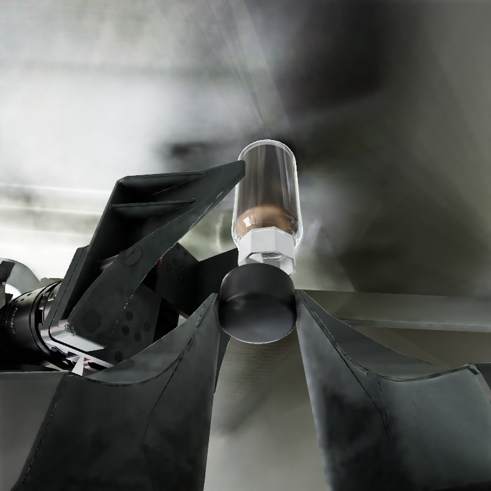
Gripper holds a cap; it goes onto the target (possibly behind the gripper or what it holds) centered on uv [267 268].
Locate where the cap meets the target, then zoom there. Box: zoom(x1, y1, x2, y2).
zoom(200, 230, 320, 350)
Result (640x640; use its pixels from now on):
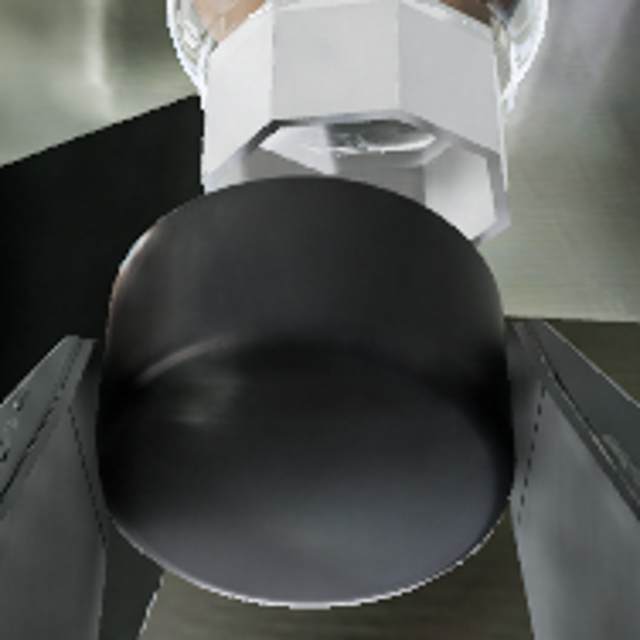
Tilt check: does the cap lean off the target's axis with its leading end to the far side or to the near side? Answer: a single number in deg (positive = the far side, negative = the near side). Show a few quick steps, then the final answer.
If it were straight, the cap would be seen about 60° from end-on
It's seen about 46° from end-on
Its back end leans 60 - 46 = 14° to the near side, so its leading end points to the far side
Final answer: +14
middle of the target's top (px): (359, 204)
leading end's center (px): (305, 321)
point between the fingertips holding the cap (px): (297, 313)
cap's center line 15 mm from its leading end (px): (303, 447)
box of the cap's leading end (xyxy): [110, 172, 502, 450]
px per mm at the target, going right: 10.1
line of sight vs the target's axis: 56°
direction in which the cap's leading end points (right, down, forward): [0.05, -0.61, 0.79]
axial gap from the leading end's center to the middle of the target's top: 13.4 mm
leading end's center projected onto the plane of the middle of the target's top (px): (307, 202)
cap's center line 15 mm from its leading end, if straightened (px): (303, 470)
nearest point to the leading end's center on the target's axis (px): (360, 324)
